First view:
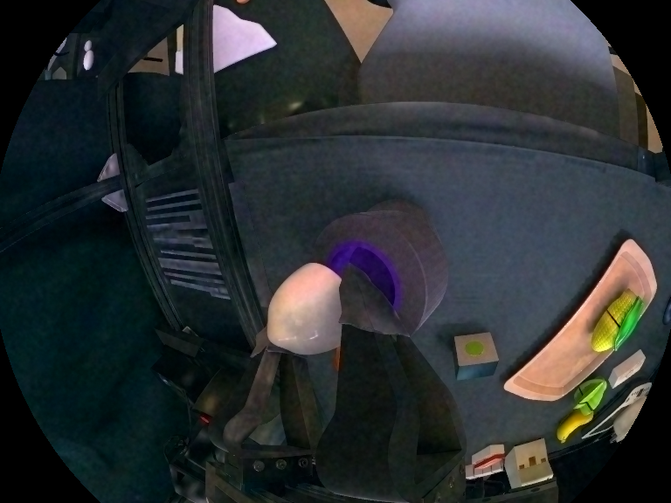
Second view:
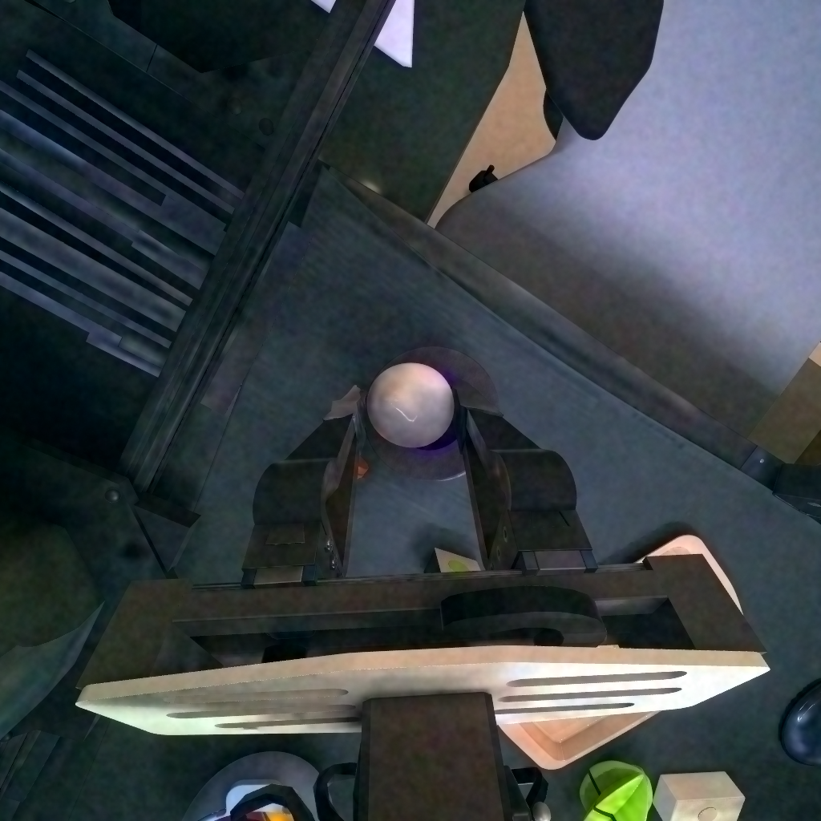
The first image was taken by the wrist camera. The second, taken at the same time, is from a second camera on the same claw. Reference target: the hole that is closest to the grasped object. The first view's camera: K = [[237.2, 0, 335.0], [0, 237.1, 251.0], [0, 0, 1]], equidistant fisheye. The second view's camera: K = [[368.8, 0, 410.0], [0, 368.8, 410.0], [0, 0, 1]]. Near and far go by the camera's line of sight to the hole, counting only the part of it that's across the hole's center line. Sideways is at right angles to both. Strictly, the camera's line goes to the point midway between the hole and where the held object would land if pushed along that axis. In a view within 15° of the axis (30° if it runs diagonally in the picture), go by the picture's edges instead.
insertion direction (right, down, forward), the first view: [0.66, -0.19, 0.73]
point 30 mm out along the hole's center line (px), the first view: (314, 307)
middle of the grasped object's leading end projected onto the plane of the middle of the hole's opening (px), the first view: (352, 289)
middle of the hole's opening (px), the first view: (358, 286)
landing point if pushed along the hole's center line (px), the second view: (420, 412)
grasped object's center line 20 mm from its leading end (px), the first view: (293, 324)
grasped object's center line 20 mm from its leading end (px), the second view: (399, 402)
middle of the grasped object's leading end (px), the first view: (327, 301)
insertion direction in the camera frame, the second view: [0.19, 0.18, 0.97]
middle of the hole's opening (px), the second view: (429, 411)
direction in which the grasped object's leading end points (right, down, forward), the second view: [0.31, 0.06, 0.95]
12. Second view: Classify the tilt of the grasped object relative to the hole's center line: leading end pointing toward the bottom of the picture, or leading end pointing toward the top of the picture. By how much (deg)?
7° up
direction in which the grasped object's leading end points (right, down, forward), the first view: [0.69, -0.34, 0.64]
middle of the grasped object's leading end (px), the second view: (413, 405)
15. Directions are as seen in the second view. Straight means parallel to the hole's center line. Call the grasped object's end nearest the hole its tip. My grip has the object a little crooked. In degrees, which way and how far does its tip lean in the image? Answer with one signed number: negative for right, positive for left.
-8°
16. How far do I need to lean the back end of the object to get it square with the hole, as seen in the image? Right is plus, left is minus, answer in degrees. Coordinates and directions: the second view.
8°
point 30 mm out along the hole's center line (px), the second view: (419, 398)
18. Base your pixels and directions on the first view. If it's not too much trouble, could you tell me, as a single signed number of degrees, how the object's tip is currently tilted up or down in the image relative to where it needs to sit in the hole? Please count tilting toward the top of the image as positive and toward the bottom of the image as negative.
+6°
